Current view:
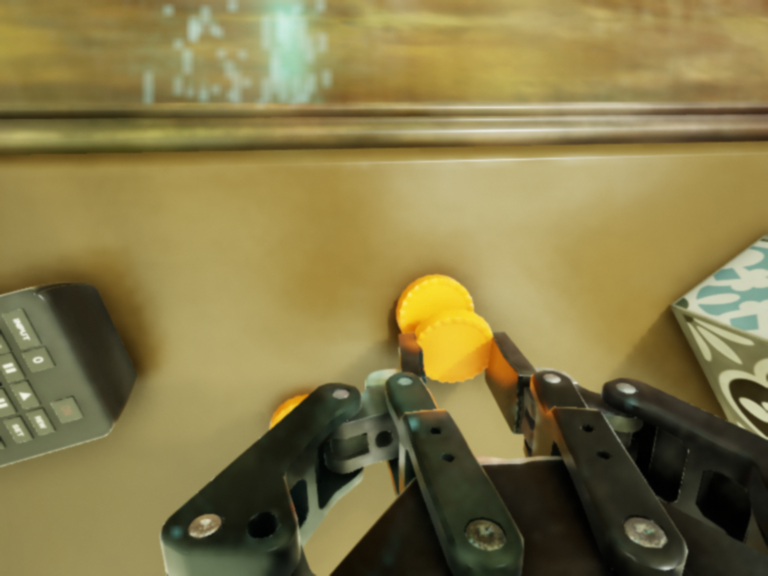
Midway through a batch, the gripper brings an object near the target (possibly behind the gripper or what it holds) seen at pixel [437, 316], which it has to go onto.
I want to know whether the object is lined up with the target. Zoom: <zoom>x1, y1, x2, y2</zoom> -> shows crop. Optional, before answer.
<zoom>280, 230, 500, 450</zoom>
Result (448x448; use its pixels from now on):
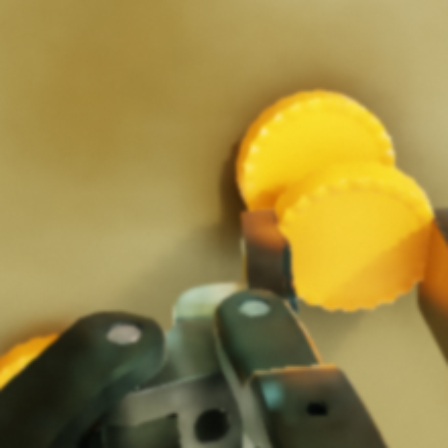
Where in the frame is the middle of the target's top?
(320, 175)
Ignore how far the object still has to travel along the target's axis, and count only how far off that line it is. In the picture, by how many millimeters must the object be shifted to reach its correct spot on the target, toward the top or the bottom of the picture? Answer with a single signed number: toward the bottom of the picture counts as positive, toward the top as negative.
-8.0 mm
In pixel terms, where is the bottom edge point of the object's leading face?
(342, 289)
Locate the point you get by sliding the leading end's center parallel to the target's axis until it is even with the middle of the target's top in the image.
(335, 211)
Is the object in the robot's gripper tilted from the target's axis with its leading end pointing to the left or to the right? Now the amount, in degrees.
Right, 9°
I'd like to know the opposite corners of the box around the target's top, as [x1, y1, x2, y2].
[244, 98, 396, 247]
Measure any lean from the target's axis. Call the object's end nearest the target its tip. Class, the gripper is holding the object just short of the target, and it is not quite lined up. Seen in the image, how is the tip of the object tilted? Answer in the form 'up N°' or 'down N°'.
up 15°
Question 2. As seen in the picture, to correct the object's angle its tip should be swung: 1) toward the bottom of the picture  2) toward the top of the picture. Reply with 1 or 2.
1
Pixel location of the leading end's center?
(349, 227)
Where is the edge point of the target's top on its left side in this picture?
(242, 179)
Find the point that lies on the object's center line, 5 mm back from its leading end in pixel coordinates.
(353, 243)
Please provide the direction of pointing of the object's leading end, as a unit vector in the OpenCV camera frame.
[-0.01, -0.51, 0.86]
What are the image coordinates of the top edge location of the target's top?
(323, 97)
